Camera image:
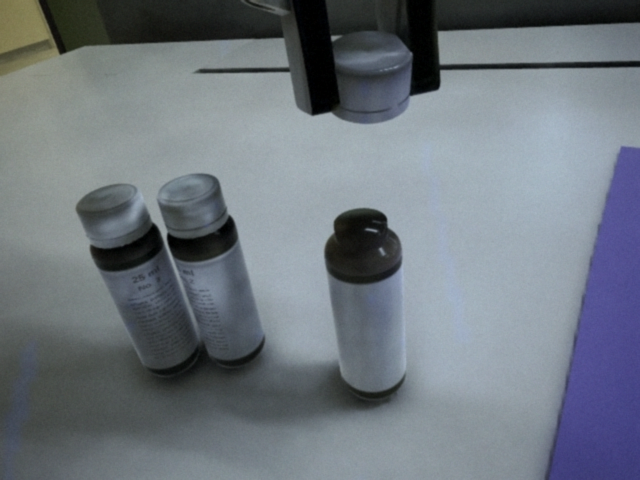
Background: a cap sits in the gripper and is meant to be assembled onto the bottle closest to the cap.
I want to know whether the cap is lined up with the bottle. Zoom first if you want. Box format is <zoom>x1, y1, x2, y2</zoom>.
<zoom>210, 0, 540, 330</zoom>
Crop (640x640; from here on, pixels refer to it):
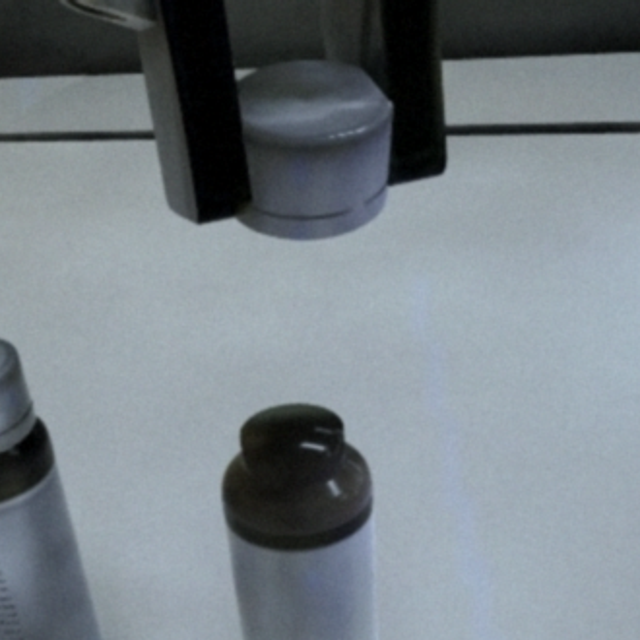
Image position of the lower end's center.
(305, 194)
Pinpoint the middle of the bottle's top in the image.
(291, 430)
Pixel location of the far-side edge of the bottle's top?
(290, 403)
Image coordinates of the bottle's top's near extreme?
(292, 459)
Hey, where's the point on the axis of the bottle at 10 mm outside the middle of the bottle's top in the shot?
(286, 373)
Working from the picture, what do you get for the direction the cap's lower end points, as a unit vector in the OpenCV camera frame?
[0.06, 0.66, 0.75]
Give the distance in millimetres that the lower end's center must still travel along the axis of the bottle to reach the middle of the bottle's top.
36.1 mm
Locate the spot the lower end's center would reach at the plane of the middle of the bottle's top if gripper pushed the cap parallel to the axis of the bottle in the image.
(320, 425)
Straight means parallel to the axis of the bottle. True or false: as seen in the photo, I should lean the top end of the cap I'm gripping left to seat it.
True
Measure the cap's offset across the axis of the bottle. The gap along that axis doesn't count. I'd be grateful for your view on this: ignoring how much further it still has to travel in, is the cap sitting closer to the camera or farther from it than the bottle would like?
farther
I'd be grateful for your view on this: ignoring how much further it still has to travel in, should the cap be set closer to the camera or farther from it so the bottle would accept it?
closer
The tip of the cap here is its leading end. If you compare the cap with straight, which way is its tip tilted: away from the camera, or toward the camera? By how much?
Away from the camera, 14 degrees
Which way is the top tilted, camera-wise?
Toward the camera.
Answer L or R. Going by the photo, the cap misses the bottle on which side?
R
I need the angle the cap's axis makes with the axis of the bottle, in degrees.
15
